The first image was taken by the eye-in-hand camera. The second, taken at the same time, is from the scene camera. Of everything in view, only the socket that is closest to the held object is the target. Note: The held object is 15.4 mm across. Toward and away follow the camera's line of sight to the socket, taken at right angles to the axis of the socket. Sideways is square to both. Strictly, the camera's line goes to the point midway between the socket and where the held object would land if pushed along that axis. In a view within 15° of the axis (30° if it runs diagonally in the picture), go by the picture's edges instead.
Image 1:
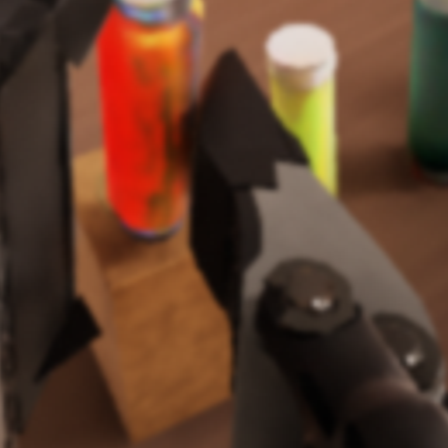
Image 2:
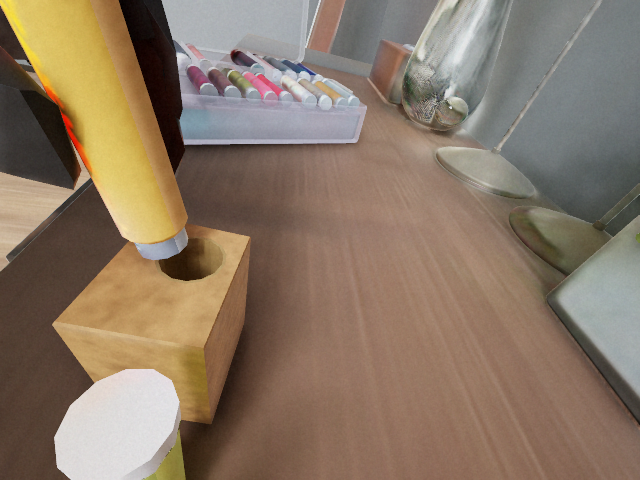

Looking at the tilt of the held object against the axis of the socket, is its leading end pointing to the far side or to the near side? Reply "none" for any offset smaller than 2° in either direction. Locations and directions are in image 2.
Near side
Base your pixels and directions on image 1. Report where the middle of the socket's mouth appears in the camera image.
[141, 185]
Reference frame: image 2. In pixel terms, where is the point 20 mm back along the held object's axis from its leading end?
[135, 176]
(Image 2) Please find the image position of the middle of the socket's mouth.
[192, 258]
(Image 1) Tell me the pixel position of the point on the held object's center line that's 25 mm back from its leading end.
[150, 132]
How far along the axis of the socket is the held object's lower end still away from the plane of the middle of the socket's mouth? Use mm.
2 mm
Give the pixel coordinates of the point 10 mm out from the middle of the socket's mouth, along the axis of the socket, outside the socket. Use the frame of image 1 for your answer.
[137, 148]
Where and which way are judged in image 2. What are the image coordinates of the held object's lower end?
[164, 244]
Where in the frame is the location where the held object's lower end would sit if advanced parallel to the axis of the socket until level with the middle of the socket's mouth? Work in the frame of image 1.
[152, 218]
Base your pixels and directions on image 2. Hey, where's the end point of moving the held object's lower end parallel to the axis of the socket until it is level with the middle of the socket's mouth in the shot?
[165, 248]
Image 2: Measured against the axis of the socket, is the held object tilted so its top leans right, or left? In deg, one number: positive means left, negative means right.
9
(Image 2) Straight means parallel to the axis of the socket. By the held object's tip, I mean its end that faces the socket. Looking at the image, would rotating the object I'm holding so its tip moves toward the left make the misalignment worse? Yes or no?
No
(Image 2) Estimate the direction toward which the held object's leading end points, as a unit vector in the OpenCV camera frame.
[-0.03, 0.77, 0.63]
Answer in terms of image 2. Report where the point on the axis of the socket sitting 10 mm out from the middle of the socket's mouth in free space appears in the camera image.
[189, 230]
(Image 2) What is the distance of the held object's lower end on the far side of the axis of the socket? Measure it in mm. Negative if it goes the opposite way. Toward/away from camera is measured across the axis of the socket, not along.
5
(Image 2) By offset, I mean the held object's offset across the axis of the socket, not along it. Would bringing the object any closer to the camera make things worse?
No
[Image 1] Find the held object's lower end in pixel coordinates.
[151, 212]
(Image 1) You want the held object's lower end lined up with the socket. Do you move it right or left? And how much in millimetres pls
1 mm left
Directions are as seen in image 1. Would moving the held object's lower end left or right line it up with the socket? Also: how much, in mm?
1 mm left
